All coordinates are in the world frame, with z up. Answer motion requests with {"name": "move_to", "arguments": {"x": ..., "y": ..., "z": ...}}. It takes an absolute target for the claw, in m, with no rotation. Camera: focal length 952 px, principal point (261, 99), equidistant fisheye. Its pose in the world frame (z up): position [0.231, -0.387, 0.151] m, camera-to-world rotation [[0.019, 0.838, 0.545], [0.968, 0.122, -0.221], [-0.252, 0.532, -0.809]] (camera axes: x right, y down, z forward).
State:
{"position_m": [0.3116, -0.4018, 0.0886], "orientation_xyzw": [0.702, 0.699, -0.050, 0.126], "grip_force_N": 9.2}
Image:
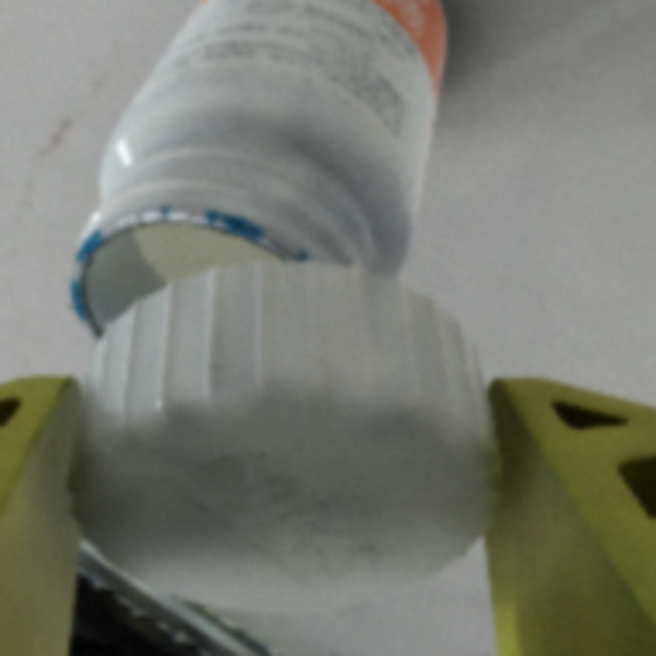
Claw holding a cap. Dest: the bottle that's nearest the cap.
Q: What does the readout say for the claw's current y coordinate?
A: -0.4018 m

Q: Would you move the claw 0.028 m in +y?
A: {"name": "move_to", "arguments": {"x": 0.3116, "y": -0.3738, "z": 0.0886}}

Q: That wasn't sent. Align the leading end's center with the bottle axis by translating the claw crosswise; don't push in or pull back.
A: {"name": "move_to", "arguments": {"x": 0.3155, "y": -0.4141, "z": 0.0886}}
